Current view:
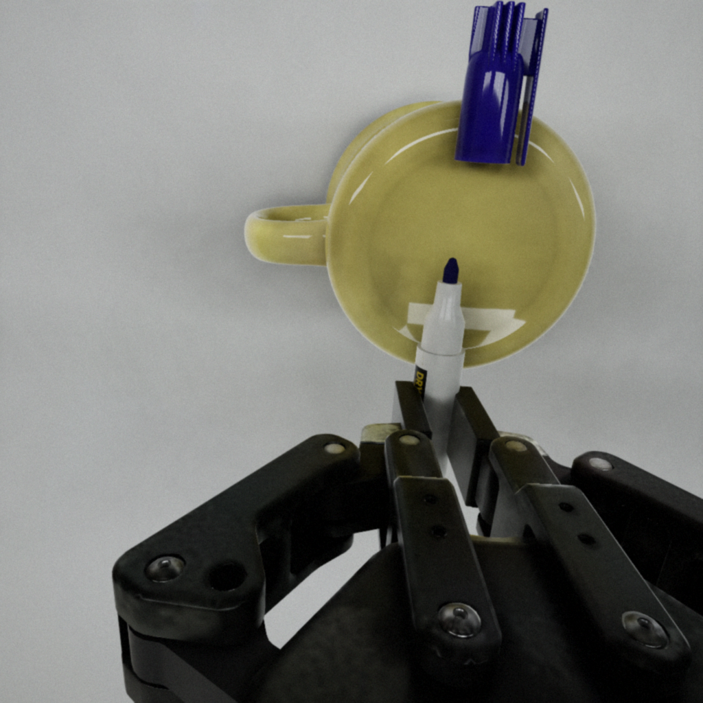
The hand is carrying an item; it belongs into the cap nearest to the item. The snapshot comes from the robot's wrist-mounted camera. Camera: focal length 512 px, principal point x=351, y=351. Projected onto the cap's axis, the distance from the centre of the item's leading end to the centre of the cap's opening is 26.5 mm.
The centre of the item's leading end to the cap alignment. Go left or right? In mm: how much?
Right, 4 mm
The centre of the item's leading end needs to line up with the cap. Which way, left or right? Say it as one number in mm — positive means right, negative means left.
4
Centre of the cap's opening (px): x=481, y=162
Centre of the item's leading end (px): x=453, y=257
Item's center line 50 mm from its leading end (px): x=432, y=409
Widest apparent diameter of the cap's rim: 47 px
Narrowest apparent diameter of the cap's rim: 2 px
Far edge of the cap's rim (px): x=481, y=161
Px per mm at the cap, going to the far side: 0.1
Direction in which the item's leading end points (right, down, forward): [0.07, -0.94, -0.34]
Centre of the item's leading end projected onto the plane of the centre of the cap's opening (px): x=465, y=162
